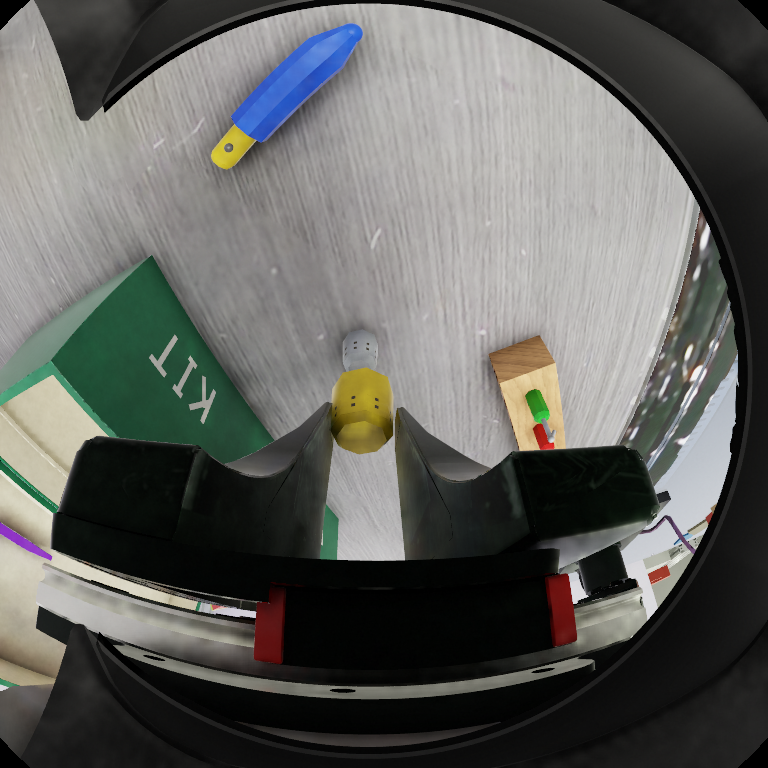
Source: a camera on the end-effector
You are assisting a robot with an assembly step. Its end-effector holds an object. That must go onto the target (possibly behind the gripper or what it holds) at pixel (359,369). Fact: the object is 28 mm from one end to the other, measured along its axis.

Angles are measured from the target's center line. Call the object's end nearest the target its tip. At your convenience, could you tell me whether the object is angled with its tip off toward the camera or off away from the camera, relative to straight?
Away
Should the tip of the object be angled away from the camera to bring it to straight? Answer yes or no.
no
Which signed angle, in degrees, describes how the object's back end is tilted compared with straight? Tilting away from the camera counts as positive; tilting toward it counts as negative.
-4°
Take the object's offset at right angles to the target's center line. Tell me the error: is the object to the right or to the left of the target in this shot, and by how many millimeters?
To the right, 1.9 millimeters
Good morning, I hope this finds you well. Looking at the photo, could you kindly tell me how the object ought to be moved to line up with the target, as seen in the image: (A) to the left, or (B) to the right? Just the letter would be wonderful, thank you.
A
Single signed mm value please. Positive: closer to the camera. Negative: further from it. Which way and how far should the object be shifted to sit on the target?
-4.2
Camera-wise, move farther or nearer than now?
Farther
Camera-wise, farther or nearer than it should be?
Nearer
